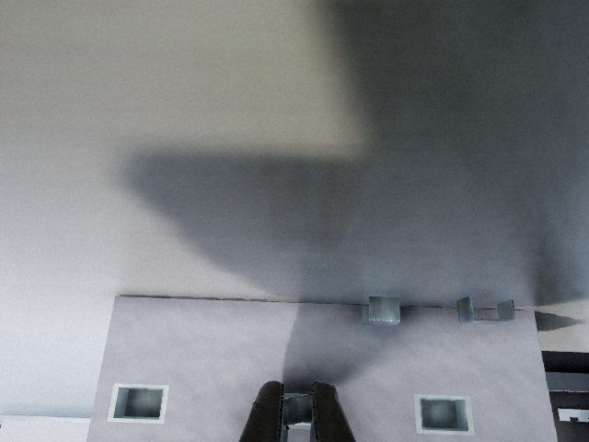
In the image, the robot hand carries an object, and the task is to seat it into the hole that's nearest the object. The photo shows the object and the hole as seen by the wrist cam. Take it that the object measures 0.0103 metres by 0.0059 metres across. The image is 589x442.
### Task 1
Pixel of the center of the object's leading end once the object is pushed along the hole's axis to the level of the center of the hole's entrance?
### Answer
(297, 409)
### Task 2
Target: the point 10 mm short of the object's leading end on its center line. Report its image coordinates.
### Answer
(298, 411)
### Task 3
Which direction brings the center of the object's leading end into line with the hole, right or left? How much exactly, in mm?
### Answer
Left, 1.8 mm
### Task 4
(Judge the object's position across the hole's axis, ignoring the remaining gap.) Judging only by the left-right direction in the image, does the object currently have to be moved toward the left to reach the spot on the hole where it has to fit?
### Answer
Yes
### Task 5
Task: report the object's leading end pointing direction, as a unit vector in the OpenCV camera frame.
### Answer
[-0.01, 0.38, 0.92]
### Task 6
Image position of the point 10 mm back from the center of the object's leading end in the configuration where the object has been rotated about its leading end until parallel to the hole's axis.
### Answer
(297, 411)
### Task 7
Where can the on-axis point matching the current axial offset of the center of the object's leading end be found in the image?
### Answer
(290, 408)
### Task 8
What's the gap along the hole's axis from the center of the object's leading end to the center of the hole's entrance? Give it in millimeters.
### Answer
Hard to tell when looking along the axis: about 0 to 5 mm. A side view would help.
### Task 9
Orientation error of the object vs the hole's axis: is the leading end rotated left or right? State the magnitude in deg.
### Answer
Left, 0.4°
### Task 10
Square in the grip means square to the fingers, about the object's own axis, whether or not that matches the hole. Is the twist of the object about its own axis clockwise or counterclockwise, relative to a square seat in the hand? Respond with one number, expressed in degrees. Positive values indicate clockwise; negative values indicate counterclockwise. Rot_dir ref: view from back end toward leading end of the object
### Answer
-10.8
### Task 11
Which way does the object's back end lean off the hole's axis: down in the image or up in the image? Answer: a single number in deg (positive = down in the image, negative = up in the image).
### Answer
-0.3
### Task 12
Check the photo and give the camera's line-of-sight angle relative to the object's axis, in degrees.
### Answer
2.3°
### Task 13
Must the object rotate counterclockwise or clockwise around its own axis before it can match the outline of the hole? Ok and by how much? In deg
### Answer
Clockwise, 11.3°
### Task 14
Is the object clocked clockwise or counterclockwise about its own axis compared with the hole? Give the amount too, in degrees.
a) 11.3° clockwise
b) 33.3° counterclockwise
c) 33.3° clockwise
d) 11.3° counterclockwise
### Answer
d
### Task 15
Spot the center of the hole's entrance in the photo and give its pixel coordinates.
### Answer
(290, 408)
